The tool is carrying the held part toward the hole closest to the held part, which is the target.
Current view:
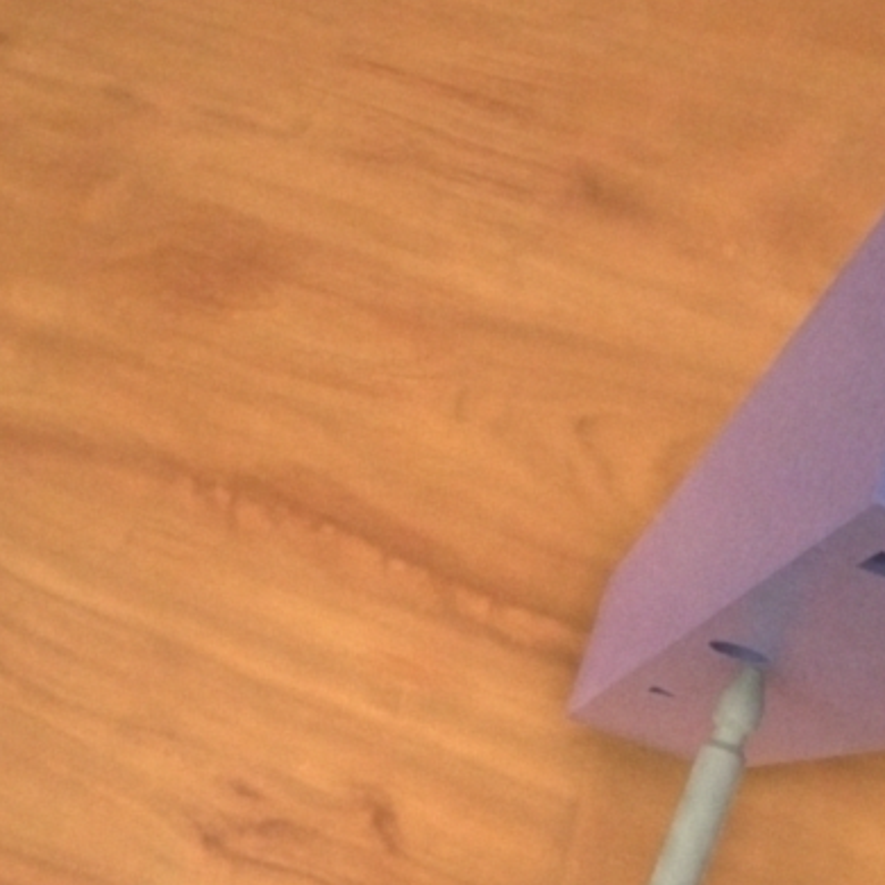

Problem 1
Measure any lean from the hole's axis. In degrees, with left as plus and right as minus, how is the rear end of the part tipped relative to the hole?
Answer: +3°
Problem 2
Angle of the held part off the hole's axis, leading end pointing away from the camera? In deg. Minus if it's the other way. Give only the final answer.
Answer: 0
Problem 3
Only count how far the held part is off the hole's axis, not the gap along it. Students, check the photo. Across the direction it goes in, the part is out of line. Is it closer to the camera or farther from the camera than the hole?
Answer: Farther
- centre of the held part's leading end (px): x=755, y=669
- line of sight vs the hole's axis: 77°
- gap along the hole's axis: 0.2 mm
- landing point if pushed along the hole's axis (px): x=755, y=667
